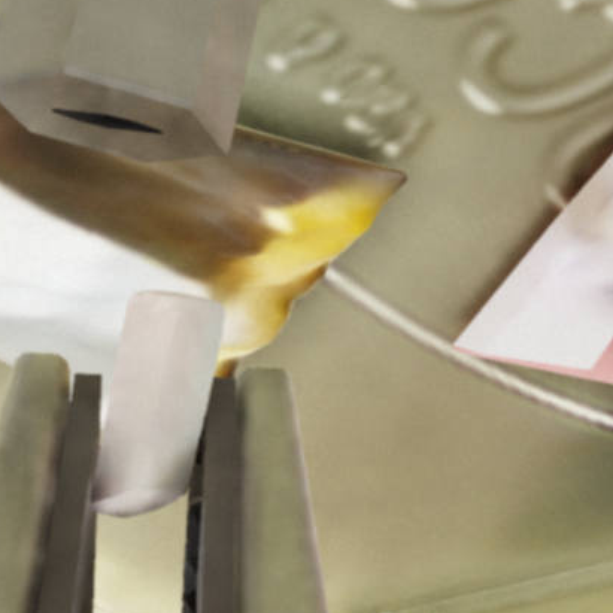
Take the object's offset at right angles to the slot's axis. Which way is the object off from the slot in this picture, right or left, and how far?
Right, 7.9 mm
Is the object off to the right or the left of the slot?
It's off to the right.
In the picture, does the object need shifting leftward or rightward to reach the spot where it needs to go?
It needs shifting leftward.
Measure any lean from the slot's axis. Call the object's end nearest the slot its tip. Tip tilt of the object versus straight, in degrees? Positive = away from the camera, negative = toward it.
+4°
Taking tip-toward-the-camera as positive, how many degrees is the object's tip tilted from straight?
-4 degrees
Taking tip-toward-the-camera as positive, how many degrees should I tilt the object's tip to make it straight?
4 degrees
